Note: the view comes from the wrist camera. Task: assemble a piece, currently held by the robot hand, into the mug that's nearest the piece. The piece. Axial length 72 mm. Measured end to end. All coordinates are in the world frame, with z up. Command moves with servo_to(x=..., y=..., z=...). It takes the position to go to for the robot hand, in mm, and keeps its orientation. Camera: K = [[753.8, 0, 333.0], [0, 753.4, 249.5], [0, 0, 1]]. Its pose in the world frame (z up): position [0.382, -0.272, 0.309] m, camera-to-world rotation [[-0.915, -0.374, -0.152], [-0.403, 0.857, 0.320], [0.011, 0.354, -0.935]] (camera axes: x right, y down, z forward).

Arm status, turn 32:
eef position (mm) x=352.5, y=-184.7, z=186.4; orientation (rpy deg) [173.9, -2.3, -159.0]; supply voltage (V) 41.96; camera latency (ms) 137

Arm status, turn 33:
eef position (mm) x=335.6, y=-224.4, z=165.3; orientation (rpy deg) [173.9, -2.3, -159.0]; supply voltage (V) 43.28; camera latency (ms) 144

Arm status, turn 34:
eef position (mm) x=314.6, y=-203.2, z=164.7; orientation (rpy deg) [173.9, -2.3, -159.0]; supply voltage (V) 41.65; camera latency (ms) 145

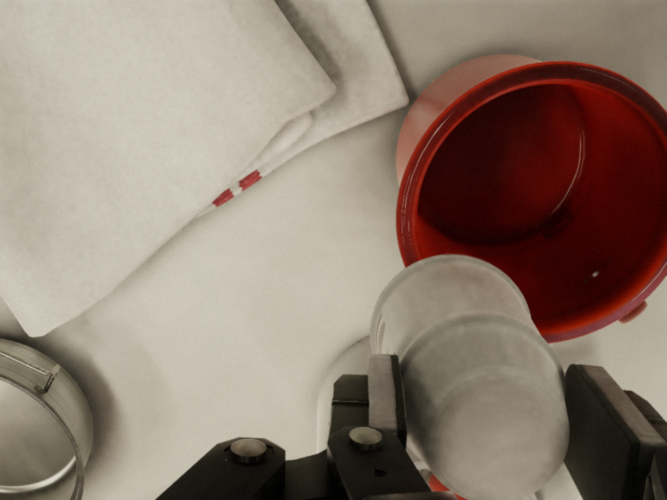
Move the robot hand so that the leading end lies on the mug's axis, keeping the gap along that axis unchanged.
servo_to(x=295.4, y=-239.6, z=164.7)
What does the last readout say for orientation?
[173.9, -2.3, -159.0]
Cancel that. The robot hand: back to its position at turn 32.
servo_to(x=352.5, y=-184.7, z=186.4)
